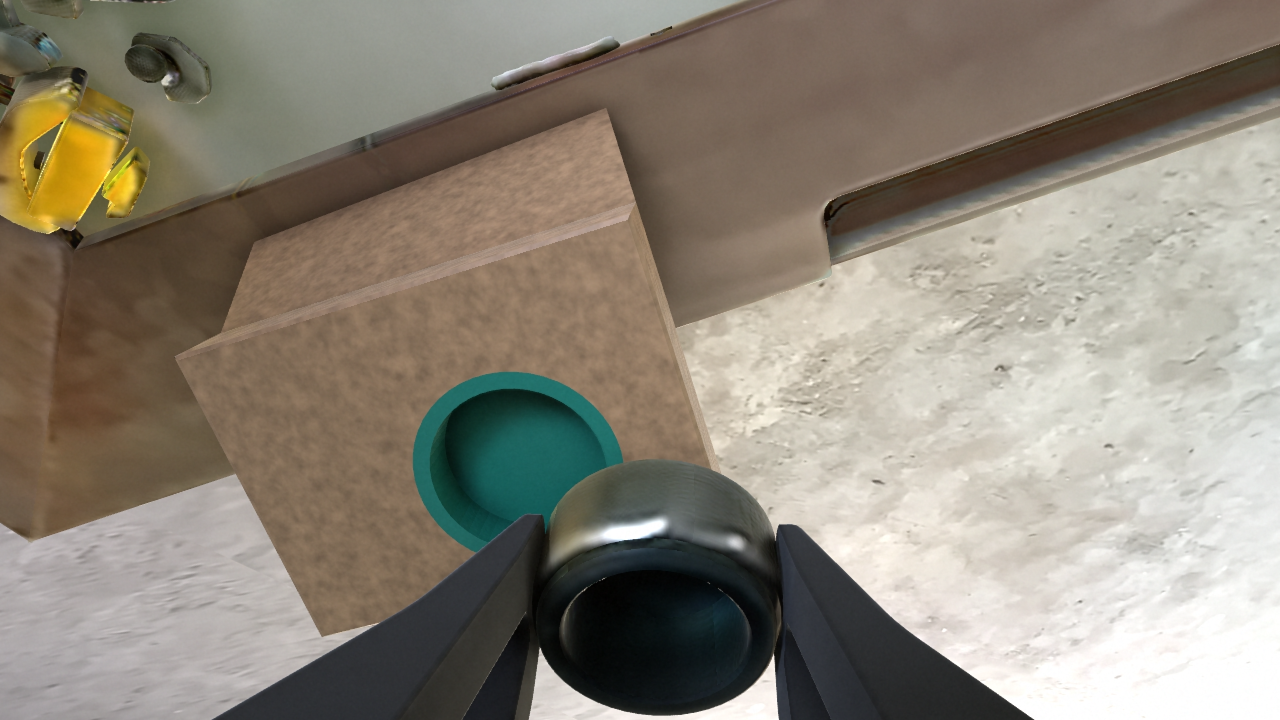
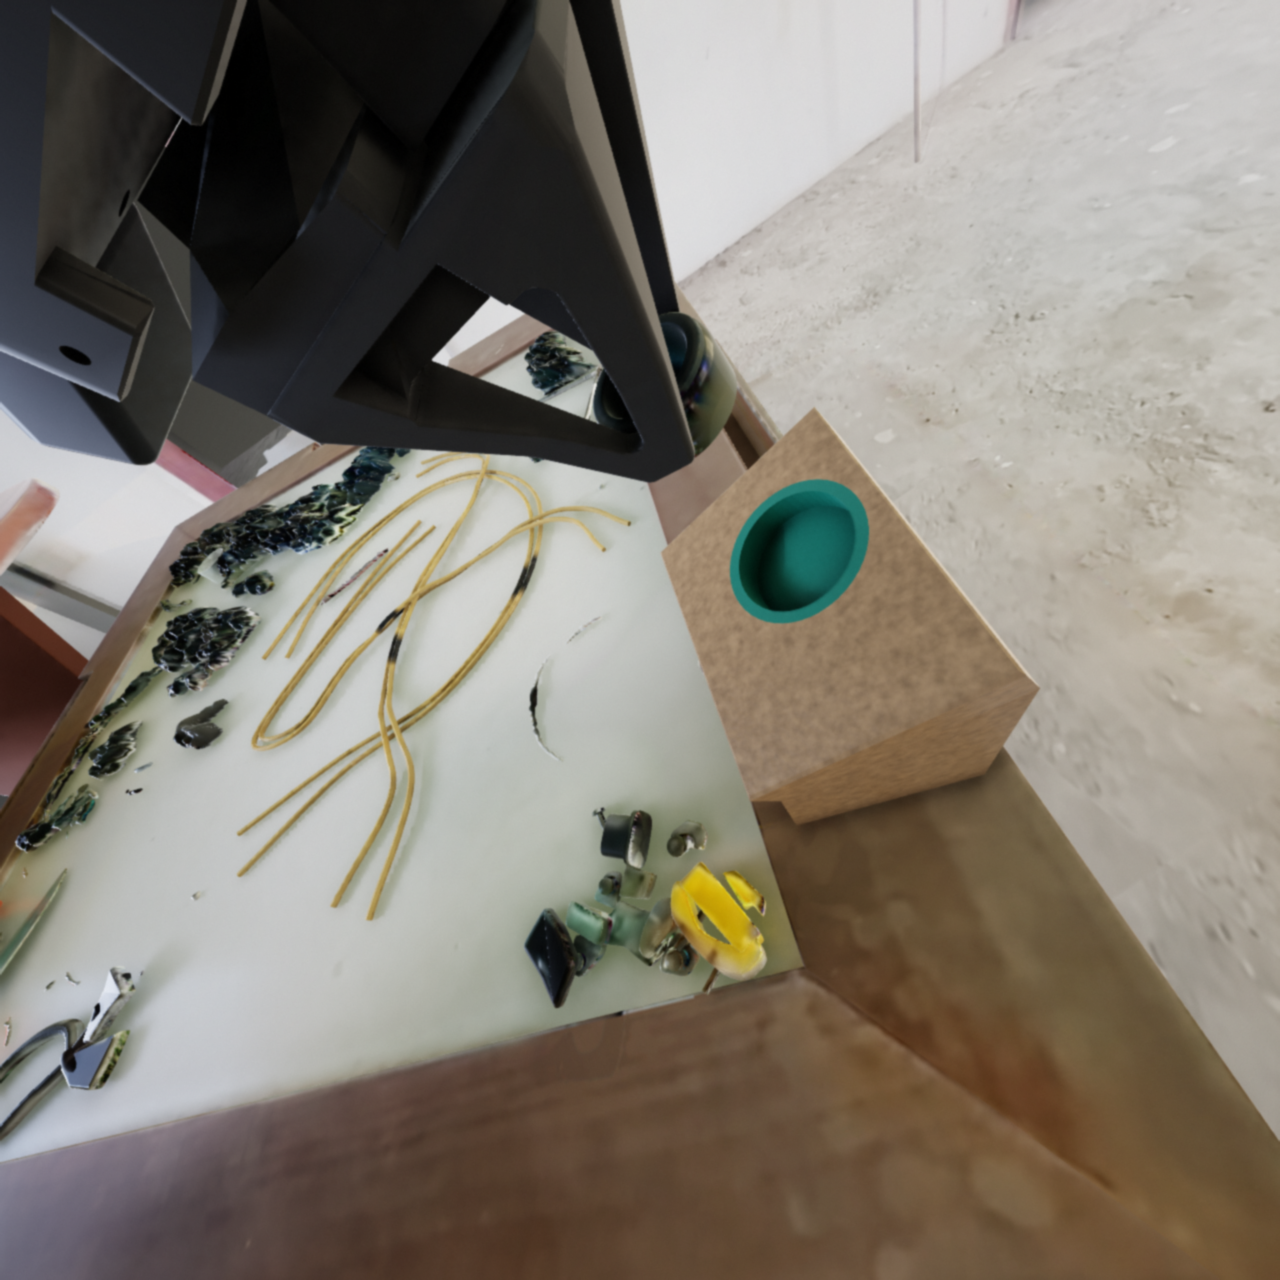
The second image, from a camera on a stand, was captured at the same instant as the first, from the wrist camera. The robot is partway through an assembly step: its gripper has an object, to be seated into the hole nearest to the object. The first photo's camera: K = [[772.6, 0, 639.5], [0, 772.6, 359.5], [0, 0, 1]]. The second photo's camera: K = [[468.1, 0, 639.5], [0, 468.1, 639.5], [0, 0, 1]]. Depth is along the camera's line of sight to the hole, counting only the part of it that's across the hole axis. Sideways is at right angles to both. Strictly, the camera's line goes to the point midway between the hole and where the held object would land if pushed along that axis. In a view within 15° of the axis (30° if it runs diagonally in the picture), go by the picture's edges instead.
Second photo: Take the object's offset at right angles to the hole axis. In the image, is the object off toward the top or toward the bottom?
Top
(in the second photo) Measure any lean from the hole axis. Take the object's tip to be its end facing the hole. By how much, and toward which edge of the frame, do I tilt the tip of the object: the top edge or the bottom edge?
8.6° toward the top edge
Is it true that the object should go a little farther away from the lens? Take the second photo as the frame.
No
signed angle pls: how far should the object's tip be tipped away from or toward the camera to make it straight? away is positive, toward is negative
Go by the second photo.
-6.0°
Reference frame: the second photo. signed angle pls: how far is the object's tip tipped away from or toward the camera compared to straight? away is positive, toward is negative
+6.0°
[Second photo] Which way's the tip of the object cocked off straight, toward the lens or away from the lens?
Away
